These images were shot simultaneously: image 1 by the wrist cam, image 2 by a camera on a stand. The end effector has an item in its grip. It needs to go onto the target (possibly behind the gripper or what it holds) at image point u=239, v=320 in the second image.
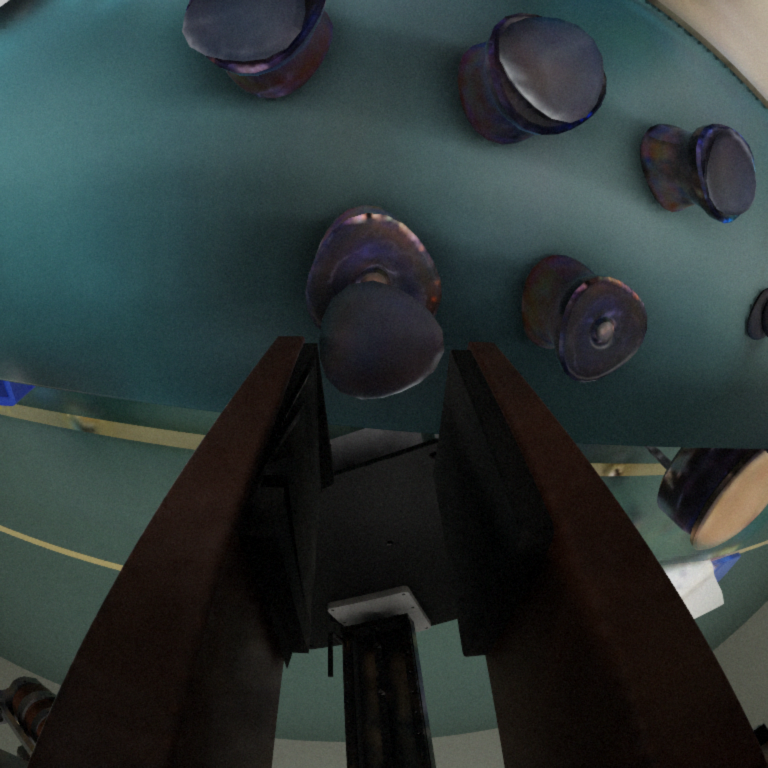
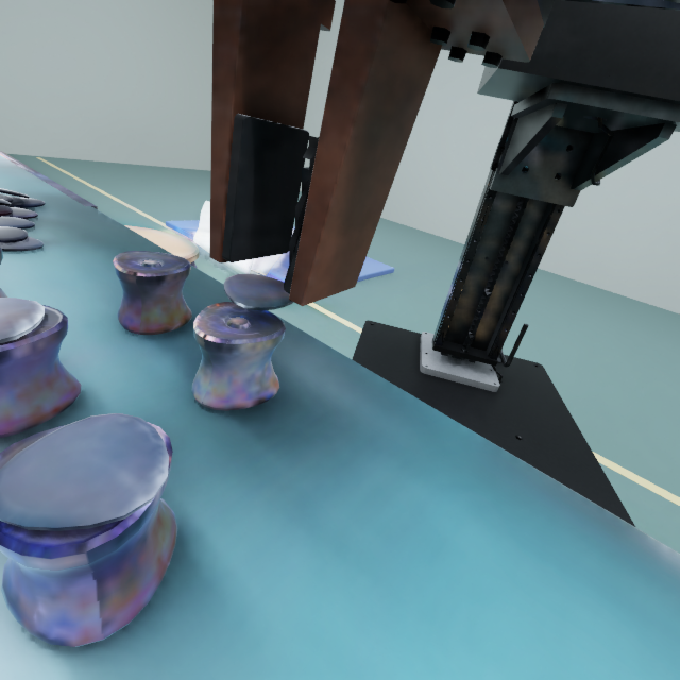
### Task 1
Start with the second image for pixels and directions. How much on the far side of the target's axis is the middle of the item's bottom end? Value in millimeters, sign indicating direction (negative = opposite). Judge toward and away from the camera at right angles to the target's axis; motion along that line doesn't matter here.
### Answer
+6.2

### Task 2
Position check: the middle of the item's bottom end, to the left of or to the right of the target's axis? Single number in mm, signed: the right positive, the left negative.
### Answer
+4.8

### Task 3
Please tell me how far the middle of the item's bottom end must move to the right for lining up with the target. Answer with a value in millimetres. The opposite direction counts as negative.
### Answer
-4.8

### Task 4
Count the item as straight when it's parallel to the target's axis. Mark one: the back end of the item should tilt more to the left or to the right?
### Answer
left

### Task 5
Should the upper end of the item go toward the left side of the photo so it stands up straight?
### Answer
Yes
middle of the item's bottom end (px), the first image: [378, 342]
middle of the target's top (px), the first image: [373, 286]
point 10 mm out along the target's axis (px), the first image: [377, 303]
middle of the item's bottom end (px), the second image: [259, 293]
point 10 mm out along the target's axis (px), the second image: [241, 284]
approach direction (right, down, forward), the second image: [-0.18, 0.87, 0.46]
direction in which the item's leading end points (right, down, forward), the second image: [-0.22, 0.84, 0.50]
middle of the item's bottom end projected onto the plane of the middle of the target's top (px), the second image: [258, 311]
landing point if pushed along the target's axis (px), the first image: [376, 329]
